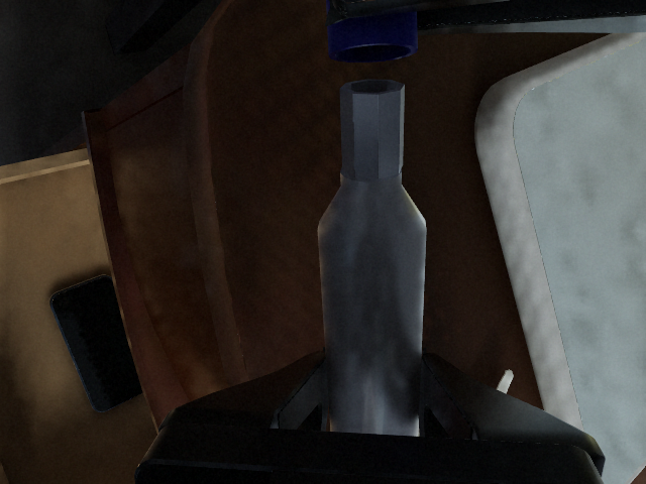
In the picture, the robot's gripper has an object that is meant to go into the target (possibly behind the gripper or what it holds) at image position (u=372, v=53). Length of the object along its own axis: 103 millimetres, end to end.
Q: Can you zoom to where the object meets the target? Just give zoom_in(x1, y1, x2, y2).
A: zoom_in(240, 0, 560, 320)
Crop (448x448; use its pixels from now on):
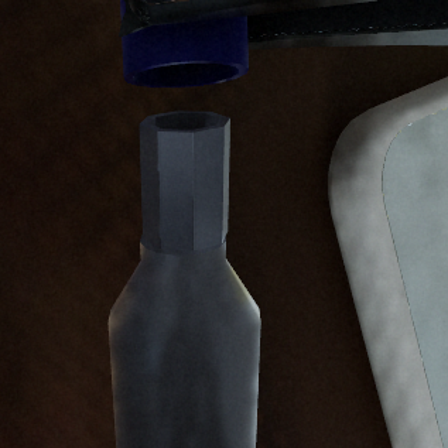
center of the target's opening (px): (185, 74)
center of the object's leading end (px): (184, 120)
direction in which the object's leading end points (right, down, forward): [-0.05, -0.87, -0.48]
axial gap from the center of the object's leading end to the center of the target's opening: 6 mm
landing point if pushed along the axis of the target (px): (183, 81)
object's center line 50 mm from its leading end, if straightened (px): (194, 444)
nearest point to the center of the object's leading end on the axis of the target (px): (186, 116)

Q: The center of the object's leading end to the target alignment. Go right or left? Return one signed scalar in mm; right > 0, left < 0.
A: 0

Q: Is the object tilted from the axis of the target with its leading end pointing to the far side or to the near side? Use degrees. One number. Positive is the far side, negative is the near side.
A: -22

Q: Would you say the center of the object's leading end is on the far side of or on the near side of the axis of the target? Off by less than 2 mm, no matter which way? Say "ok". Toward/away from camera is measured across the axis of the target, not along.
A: far side

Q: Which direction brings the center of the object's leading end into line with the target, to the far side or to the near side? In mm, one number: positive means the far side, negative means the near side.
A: -5

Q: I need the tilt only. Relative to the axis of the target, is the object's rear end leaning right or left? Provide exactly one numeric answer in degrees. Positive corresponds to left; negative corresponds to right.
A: 1

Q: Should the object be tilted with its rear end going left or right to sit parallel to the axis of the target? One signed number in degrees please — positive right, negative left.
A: 1
